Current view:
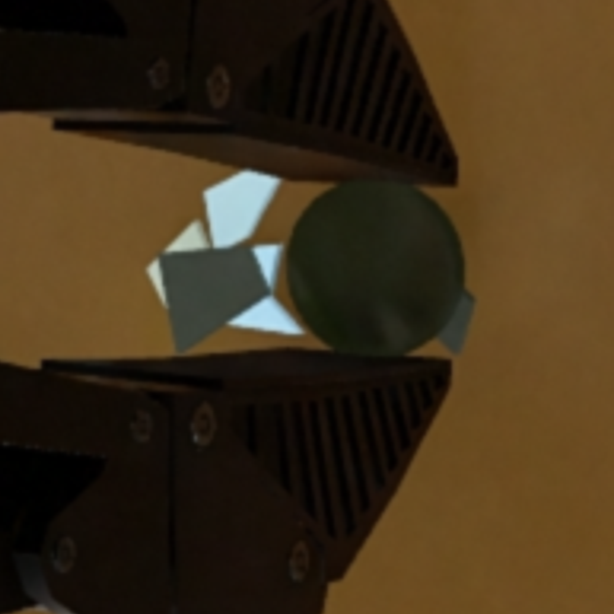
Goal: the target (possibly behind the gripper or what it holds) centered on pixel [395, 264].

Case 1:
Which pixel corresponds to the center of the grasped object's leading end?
[382, 266]
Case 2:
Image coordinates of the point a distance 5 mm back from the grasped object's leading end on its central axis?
[371, 270]
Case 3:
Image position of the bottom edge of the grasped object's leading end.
[401, 353]
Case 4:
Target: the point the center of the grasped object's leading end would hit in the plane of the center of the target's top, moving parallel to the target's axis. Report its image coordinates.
[397, 263]
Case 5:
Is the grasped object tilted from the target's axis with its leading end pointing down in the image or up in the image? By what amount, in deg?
2° up
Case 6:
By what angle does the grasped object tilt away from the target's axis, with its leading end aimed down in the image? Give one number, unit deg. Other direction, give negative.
-2
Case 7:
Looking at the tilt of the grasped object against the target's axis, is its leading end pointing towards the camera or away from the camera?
away
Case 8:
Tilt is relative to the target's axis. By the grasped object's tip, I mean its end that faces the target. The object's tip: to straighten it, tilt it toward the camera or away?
Toward, by 11°.
